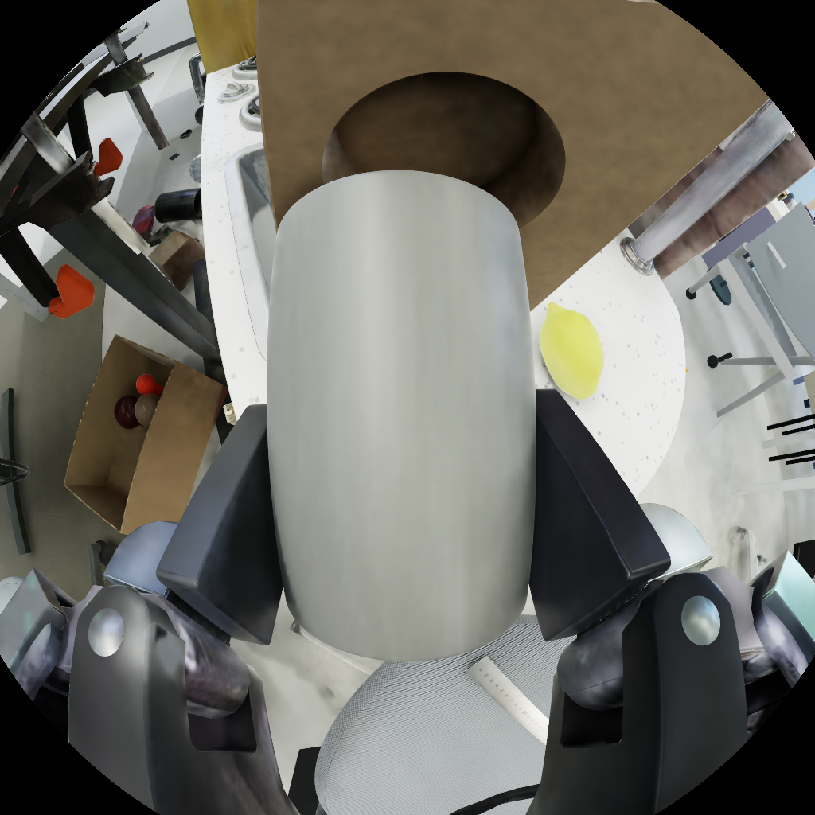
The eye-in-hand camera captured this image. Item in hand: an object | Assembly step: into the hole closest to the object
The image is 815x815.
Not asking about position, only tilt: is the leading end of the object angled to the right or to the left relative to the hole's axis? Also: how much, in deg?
0°

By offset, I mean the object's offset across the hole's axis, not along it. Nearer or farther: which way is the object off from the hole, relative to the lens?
Farther

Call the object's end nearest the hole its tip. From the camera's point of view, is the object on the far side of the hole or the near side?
The far side

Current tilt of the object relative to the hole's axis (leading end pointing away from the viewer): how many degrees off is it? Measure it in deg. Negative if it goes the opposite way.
-11

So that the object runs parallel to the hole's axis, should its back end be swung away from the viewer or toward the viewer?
Toward

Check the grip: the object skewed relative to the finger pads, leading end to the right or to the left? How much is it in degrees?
Right, 1°

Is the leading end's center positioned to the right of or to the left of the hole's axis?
Left

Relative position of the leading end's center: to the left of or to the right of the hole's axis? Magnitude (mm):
Left, 9.5 mm
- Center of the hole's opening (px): (445, 177)
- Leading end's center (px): (397, 242)
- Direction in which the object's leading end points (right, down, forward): [-0.03, -1.00, 0.02]
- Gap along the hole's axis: 10.3 mm
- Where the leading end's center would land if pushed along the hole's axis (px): (397, 205)
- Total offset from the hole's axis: 11.6 mm
